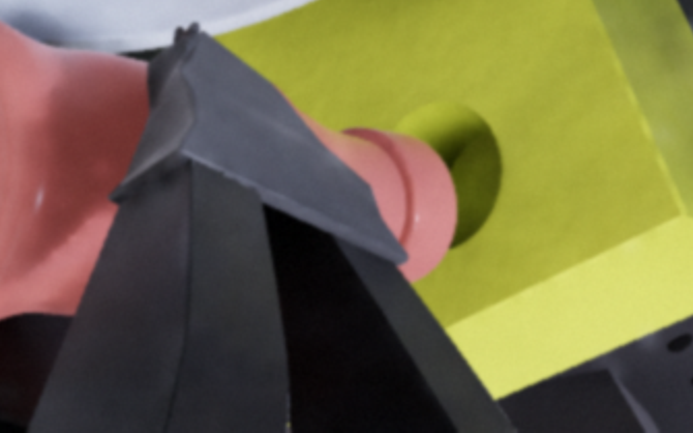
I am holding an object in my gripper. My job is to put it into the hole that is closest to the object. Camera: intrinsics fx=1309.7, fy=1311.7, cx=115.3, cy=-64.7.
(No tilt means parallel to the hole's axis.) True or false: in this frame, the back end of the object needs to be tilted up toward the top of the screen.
True

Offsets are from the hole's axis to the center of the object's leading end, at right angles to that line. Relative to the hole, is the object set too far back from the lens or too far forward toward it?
Too far forward toward the lens, 11.3 mm.

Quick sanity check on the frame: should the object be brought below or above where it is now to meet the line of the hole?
Above

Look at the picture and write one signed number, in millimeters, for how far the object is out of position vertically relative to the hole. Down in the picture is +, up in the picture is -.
+6.1 mm

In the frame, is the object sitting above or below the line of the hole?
Below

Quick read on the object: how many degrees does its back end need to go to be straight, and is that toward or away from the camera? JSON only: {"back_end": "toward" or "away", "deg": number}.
{"back_end": "away", "deg": 2}

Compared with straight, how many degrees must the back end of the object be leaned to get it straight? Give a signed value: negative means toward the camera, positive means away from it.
+2°
